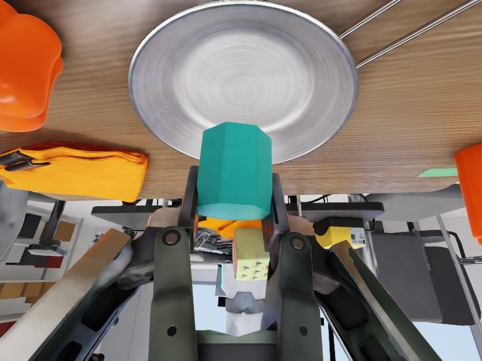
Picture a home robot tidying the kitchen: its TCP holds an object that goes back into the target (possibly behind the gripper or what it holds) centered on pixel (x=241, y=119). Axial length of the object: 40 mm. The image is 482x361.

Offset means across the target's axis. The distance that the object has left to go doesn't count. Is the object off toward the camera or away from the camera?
toward the camera
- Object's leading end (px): [236, 142]
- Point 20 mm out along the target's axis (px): [241, 145]
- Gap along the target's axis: 25.6 mm
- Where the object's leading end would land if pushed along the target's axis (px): [237, 107]
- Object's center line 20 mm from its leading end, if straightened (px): [235, 175]
